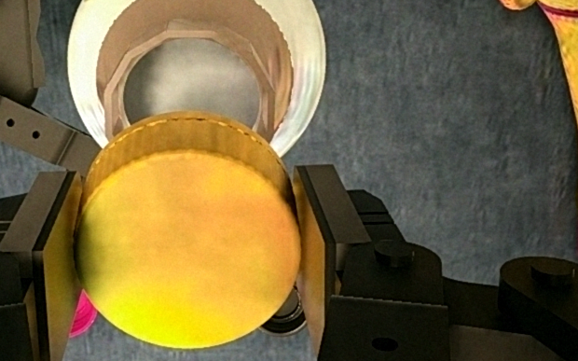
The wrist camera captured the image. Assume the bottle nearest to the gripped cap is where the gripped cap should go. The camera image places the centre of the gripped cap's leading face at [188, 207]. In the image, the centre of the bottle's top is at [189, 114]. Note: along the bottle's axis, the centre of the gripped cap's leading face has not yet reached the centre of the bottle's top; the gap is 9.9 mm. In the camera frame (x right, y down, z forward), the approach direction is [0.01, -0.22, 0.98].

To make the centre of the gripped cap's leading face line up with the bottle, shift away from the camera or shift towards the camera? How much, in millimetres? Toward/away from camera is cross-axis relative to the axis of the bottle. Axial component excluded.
towards, 15 mm

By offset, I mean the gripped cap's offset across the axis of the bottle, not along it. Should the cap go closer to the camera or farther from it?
Closer

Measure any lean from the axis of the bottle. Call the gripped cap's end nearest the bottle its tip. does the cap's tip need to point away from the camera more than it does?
yes

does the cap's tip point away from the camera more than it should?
no

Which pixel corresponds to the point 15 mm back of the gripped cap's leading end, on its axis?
[187, 250]

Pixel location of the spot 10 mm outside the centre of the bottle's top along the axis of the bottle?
[188, 129]

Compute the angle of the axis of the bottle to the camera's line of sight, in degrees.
15°

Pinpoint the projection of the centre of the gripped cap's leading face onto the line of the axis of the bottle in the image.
[188, 129]

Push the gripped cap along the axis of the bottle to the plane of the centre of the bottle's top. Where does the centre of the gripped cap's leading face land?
[189, 188]
